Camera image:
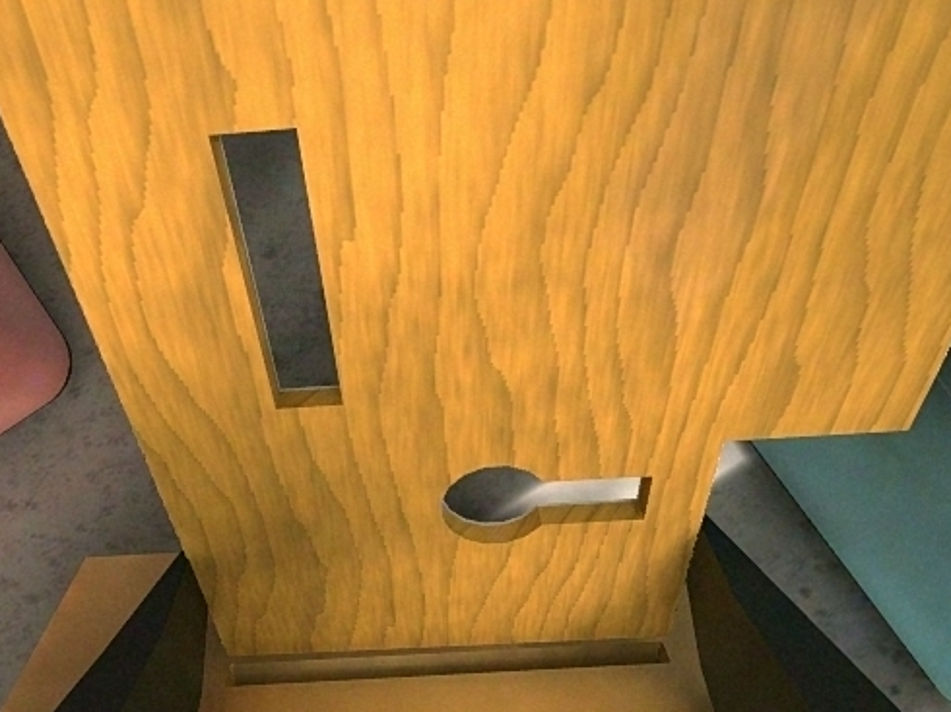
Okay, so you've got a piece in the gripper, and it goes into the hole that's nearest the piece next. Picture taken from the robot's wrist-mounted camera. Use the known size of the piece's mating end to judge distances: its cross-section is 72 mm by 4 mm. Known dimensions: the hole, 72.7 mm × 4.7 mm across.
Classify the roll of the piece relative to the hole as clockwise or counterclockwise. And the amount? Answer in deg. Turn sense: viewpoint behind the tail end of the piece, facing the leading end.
Clockwise, 2.0°
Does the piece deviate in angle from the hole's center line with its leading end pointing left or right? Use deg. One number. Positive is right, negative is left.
1.4
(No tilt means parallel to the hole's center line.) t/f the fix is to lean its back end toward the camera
false
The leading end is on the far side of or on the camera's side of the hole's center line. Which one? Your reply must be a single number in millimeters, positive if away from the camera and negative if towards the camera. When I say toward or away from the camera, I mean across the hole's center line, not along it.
2
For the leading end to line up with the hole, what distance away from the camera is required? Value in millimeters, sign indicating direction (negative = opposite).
-2
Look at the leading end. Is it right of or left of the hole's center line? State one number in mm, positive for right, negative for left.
0
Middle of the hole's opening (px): [446, 663]
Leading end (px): [445, 637]
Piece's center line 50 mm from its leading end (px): [428, 392]
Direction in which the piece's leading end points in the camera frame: [0.08, 0.76, 0.65]
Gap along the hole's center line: 4 mm
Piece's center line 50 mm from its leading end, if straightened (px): [437, 358]
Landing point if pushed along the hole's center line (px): [445, 653]
